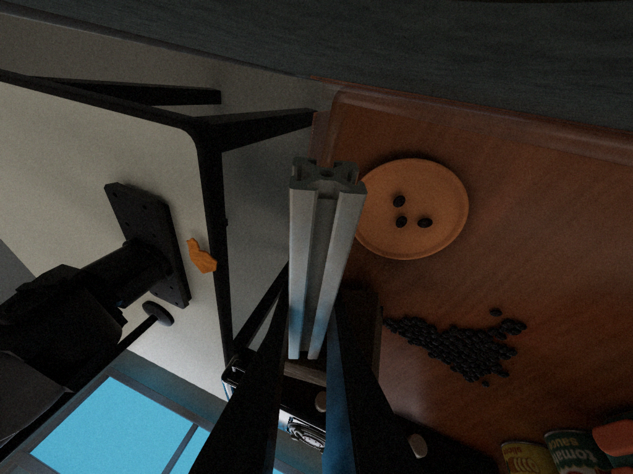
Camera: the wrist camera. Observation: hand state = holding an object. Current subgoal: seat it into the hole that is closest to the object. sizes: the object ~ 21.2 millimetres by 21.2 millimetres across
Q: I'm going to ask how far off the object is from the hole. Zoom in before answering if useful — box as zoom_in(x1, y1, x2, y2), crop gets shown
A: zoom_in(220, 240, 360, 380)
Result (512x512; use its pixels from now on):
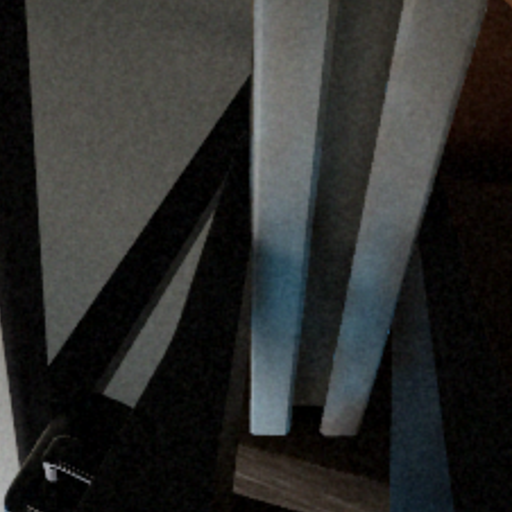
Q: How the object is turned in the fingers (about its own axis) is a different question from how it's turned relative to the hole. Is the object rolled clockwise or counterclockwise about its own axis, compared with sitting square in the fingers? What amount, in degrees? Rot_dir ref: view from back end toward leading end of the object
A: 0°
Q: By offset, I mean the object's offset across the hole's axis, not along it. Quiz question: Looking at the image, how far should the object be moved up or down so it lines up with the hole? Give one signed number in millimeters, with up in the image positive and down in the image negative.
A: +4 mm
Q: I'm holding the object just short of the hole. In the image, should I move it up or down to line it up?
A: up
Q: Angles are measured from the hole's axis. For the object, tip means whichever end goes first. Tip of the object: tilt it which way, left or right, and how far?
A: 21° to the right
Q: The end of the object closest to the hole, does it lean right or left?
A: It leans left.
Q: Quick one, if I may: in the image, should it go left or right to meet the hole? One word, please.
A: right
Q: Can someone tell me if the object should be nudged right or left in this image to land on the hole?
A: It should be nudged right.
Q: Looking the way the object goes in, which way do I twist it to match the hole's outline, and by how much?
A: Clockwise, 18°
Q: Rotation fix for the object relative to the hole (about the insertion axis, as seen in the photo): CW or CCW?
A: CW
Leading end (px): [306, 376]
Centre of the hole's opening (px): [325, 366]
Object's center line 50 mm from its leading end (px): [323, 254]
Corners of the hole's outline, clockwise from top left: [295, 306], [388, 323], [360, 435], [259, 411]
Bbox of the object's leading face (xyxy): [248, 322, 360, 436]
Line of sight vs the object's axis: 20°
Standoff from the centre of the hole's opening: 6 mm
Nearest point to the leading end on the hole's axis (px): [316, 354]
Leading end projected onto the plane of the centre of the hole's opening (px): [315, 388]
